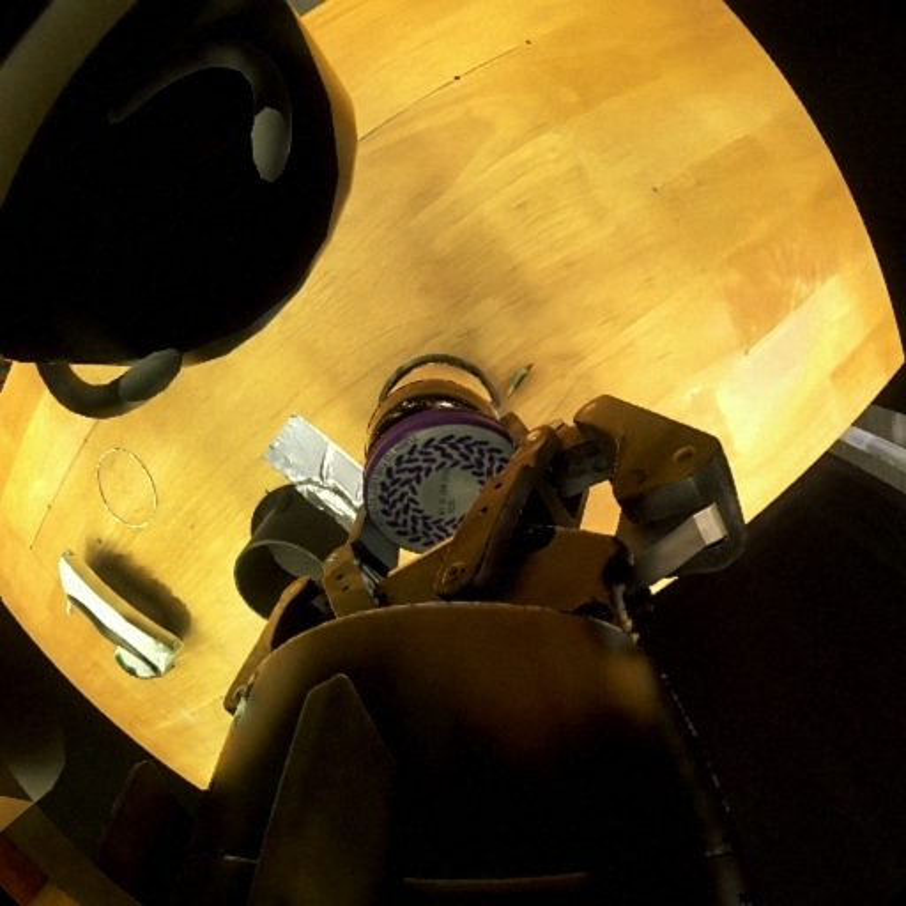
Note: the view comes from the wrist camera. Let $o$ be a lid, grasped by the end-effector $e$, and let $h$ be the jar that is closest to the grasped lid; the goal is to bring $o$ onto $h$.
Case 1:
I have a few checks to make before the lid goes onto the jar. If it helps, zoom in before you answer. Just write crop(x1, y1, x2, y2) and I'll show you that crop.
crop(340, 320, 630, 610)
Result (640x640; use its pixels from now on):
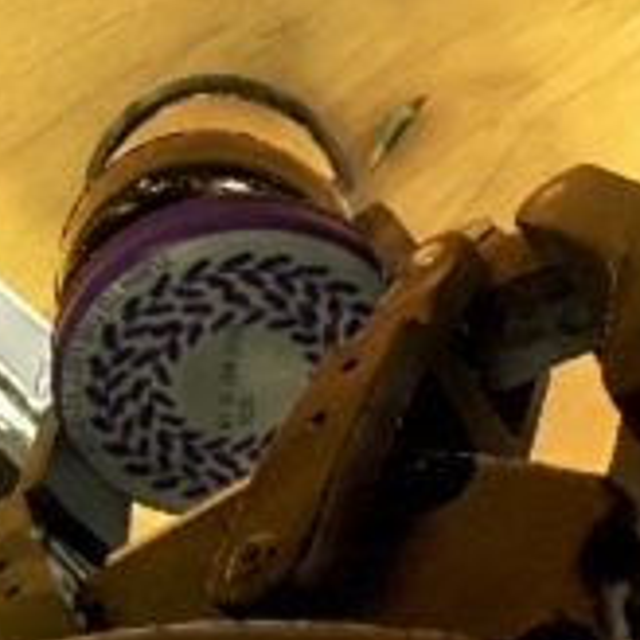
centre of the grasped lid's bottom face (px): (234, 358)
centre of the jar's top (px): (205, 338)
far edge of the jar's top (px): (197, 474)
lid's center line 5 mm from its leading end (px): (238, 374)
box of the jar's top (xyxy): [57, 190, 357, 473]
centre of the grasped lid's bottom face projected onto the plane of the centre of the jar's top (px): (235, 331)

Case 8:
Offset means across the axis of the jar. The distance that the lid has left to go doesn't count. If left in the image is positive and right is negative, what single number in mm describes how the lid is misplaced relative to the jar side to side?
-5.5 mm

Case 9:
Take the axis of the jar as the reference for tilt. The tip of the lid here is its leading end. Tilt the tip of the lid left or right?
Right

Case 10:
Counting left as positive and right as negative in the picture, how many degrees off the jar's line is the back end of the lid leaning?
-10°

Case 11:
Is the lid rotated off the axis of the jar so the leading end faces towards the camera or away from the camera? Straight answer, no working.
towards
